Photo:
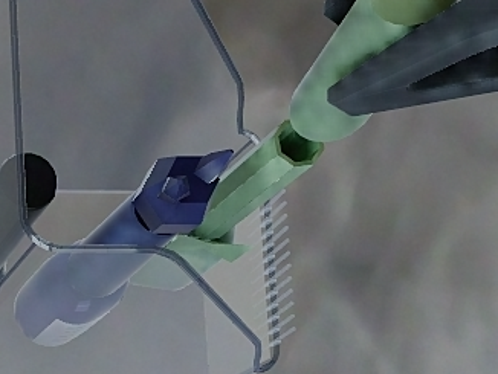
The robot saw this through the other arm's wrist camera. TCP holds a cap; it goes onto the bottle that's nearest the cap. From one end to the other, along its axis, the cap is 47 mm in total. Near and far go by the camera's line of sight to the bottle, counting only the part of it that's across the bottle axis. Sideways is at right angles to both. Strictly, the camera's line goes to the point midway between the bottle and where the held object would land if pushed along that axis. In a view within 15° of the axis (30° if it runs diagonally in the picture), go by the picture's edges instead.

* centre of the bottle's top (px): [299, 142]
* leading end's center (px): [330, 106]
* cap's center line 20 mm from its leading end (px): [362, 61]
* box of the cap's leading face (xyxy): [288, 69, 373, 142]

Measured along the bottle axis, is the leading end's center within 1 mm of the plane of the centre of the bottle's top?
no
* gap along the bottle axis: 14.8 mm
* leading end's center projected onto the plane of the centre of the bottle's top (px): [291, 138]

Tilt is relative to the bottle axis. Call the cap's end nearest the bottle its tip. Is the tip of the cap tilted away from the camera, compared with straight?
Yes

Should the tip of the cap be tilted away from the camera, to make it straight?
No

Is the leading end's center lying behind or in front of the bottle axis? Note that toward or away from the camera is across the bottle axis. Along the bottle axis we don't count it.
in front

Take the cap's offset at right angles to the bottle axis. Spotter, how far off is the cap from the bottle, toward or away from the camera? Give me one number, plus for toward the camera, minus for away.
+1.1 mm
